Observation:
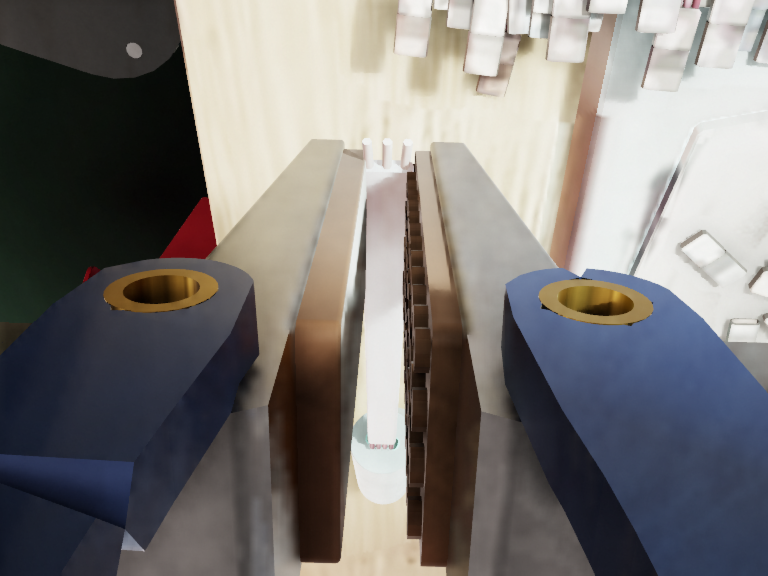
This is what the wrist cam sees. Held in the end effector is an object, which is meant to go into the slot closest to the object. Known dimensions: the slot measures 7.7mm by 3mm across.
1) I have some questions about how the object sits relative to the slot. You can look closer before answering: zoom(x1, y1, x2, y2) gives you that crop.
zoom(330, 380, 430, 480)
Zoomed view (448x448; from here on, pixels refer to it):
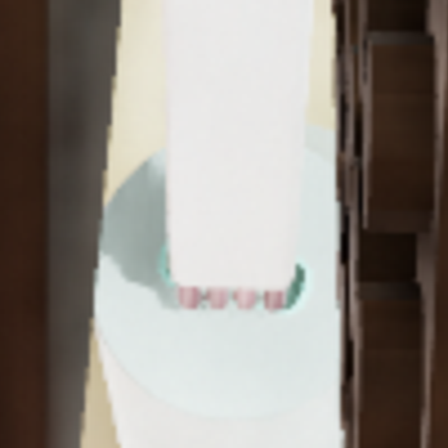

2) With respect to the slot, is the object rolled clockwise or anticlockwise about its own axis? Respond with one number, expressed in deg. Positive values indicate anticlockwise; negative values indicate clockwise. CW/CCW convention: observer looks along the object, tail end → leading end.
12.9

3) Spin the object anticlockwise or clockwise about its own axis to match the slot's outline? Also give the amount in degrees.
Clockwise, 12.9°

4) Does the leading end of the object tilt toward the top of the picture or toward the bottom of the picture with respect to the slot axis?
Down

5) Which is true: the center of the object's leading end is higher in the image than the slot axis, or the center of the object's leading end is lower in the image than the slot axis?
Lower

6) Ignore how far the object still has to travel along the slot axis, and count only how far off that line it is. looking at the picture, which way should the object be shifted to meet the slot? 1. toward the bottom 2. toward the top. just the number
2

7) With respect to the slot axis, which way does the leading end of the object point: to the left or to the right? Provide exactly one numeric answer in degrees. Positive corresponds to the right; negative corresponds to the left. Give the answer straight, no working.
-0.7

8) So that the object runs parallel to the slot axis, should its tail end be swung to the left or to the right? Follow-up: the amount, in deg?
Left, 0.7°

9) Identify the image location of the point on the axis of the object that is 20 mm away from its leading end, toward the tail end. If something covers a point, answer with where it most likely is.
(234, 167)

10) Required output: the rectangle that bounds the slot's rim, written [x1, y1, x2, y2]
[166, 233, 304, 309]

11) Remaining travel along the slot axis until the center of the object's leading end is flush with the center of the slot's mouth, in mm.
Unclear from nearly end-on: roughly 0 to 10 mm. A side view would settle it.

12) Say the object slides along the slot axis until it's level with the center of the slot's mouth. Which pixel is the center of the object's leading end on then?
(232, 310)

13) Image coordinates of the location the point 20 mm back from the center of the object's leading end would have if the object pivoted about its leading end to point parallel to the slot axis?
(229, 214)
